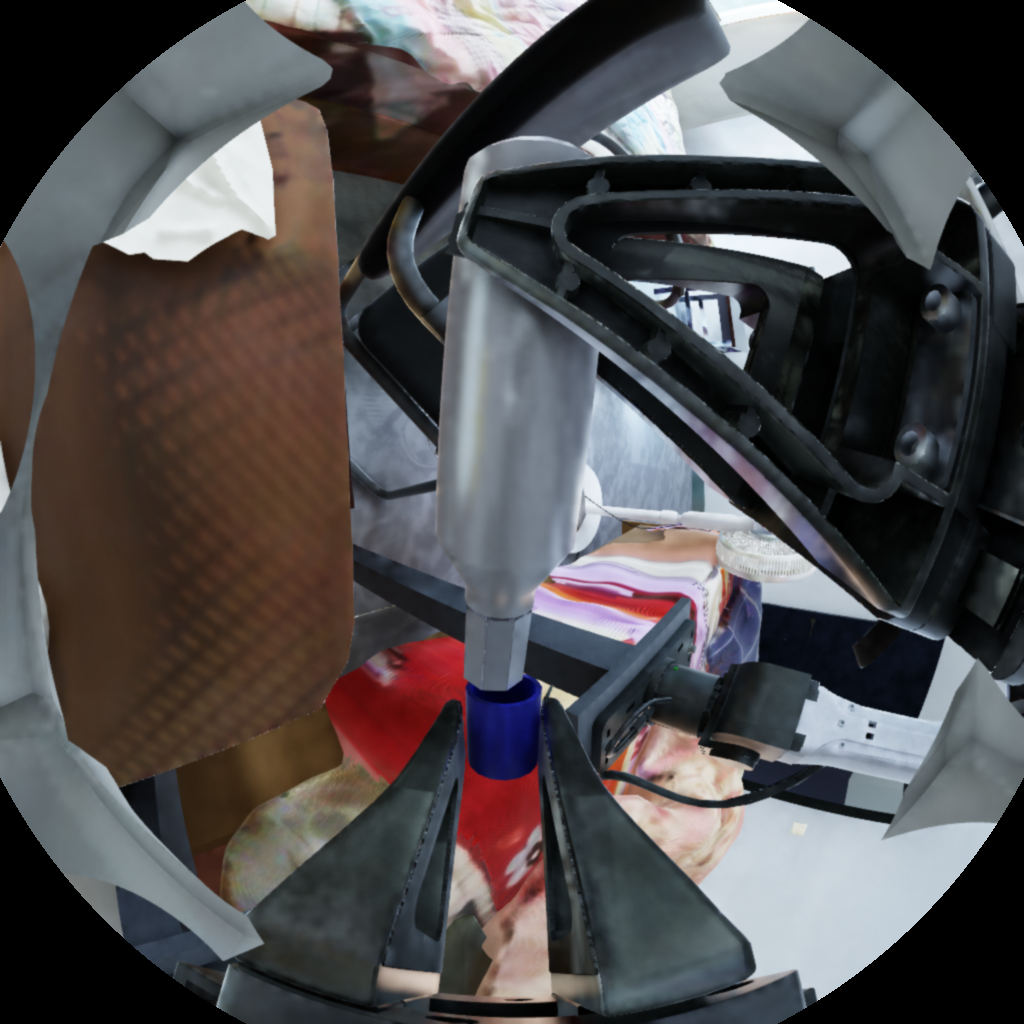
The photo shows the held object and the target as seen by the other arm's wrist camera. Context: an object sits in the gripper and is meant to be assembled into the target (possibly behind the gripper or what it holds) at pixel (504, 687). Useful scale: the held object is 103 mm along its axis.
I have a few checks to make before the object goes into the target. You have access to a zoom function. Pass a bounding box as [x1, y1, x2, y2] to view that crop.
[310, 500, 620, 810]
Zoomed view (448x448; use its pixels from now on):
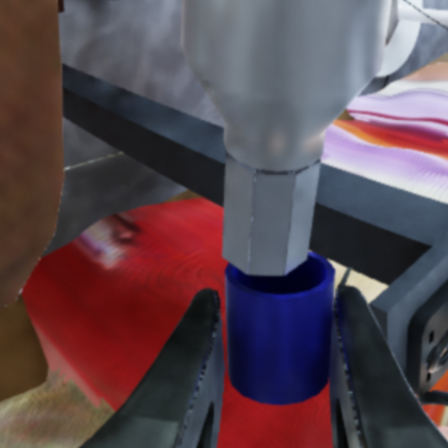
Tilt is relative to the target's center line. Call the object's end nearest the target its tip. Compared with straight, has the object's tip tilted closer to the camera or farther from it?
Farther from the camera.
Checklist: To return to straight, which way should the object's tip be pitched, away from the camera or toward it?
The tip should be pitched 15° toward the camera.
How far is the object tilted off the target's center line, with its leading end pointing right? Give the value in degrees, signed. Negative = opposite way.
-4
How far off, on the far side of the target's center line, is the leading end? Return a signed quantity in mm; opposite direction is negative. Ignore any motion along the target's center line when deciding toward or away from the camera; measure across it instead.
-2.8
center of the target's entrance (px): [280, 271]
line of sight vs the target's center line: 61°
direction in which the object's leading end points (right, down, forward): [-0.09, 0.95, 0.31]
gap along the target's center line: 5.8 mm
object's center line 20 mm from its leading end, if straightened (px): [264, 123]
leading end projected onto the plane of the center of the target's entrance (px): [264, 279]
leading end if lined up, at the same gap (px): [280, 239]
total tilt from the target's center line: 15°
